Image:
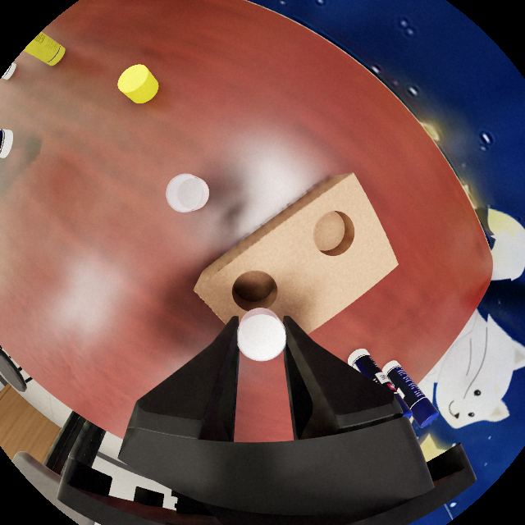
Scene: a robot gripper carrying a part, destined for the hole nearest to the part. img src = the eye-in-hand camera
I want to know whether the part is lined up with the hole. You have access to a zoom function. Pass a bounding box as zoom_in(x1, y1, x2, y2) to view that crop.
zoom_in(190, 270, 330, 410)
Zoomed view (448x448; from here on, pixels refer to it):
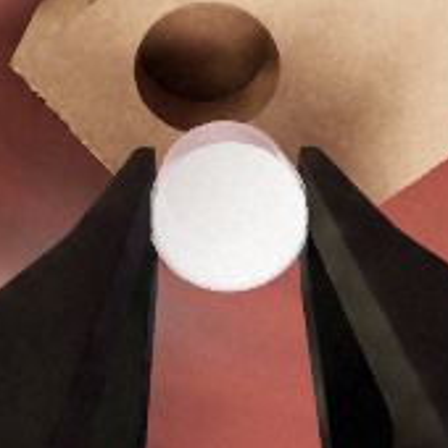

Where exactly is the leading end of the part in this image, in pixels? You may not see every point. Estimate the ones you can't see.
(225, 186)

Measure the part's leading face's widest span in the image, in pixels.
134 px

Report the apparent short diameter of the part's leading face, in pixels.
128 px

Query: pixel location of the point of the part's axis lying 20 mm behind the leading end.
(228, 210)

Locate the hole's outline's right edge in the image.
(280, 60)

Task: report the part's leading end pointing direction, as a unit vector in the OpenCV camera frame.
[-0.04, 0.10, 0.99]

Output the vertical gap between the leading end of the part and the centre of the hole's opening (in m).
0.0141 m

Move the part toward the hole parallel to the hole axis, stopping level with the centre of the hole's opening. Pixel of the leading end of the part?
(219, 149)

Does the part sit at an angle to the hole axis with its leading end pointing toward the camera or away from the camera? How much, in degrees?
away, 23 degrees

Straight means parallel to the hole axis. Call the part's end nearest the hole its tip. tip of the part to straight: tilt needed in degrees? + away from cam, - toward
-23°

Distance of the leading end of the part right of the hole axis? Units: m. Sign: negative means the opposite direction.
0.0001

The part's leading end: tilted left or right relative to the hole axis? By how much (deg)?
0 degrees

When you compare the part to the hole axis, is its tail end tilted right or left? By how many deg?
0 degrees

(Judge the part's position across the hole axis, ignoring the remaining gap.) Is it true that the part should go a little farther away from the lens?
No

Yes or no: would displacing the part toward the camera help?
Yes
